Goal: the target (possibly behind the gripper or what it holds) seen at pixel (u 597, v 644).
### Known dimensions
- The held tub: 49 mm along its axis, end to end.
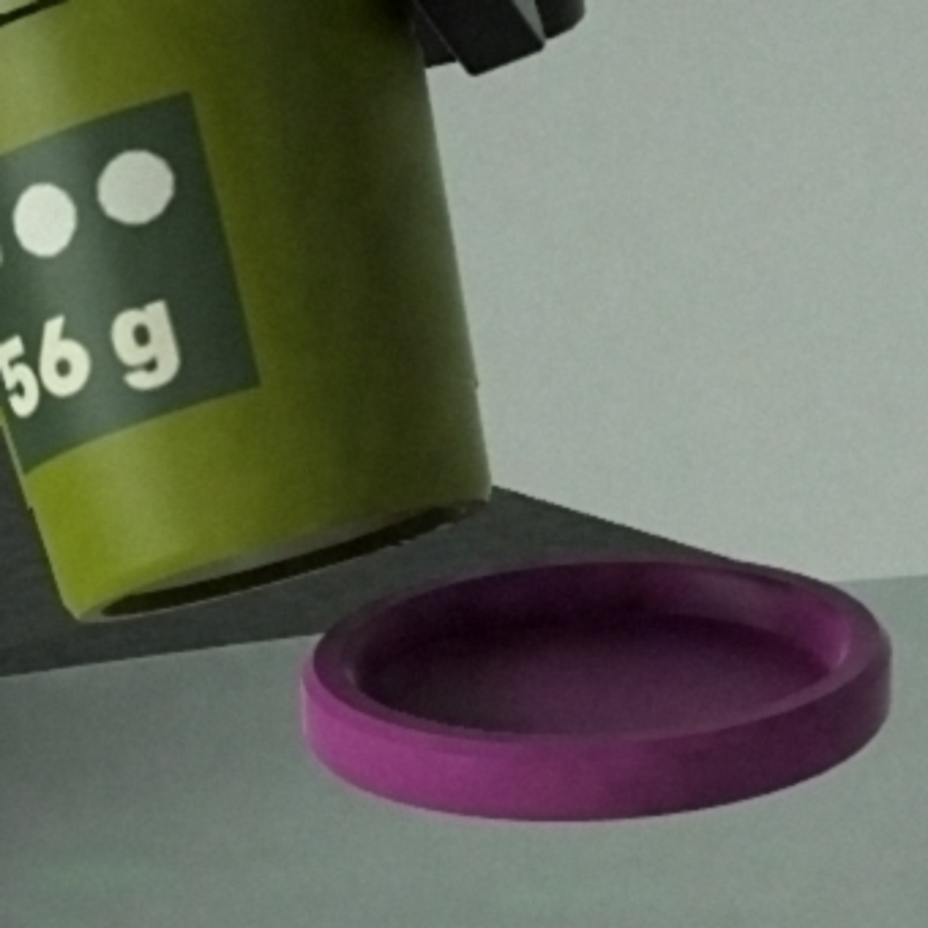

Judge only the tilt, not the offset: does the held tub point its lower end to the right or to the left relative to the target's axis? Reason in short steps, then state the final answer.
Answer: Lower end at [284, 561]
30 mm back along its center line: [184, 218]
If it were straight, that would be at [259, 213]
The difference has a component of 80.4 px to the left
At about 12.17 px/mm, that's 80.4 / 12.17 = 6.6 mm
Its rear end leans asin(6.6 / 30) = 13° that way, so its lower end points to the right
=> Right
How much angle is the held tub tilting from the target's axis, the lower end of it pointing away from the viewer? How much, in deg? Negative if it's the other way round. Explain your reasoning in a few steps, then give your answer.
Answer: If it were straight, the held tub would be seen about 72° from end-on
It's seen about 95° from end-on
Its rear end leans 95 - 72 = 23° away from the viewer, so its lower end points toward the viewer
=> -23
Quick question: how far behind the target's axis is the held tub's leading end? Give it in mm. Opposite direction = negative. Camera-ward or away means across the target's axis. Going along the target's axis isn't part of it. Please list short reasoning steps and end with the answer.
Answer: Lower end at [284, 561], target at [597, 644]
Gap along the axis ≈ 9.6 mm
Pushed straight in, it lands at [292, 670]
Its miss has a component of 7.1 px toward the viewer
Scale that way ≈ 3.95 px/mm
Offset = 7.1 / 3.95 = 1.8 mm
=> -1.8
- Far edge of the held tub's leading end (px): [311, 574]
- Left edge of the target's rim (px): [344, 659]
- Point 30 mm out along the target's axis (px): [579, 303]
